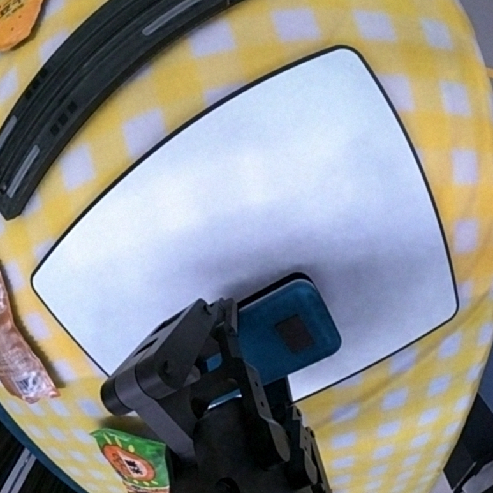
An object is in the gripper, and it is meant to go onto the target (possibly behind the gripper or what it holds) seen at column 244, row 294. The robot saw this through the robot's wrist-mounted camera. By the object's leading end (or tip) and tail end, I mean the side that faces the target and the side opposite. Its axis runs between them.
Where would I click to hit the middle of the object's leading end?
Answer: (248, 336)
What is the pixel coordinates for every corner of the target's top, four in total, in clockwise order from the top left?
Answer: (25, 281), (351, 39), (461, 314), (184, 444)
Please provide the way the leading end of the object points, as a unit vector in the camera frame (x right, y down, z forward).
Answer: [0.03, -0.49, 0.87]
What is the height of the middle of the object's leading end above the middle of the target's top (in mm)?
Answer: 11 mm
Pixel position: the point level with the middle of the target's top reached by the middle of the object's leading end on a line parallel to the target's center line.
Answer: (249, 328)
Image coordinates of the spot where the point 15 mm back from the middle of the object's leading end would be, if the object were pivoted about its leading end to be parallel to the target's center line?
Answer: (248, 349)
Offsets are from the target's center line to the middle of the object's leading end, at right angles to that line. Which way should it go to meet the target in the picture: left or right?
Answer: Left
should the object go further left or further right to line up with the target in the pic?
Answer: further left
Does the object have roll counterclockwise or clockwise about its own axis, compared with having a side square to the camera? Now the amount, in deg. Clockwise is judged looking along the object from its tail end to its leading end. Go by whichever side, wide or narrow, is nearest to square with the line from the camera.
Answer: Counterclockwise, 34°
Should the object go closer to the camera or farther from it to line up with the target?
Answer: Closer
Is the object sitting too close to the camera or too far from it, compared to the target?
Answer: Too far
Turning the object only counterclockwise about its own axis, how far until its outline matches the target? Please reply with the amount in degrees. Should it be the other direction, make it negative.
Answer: 0
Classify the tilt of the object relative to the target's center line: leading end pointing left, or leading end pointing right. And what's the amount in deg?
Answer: Right, 1°
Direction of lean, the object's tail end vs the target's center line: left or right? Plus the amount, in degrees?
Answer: Left, 1°
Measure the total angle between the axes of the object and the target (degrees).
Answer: 2°
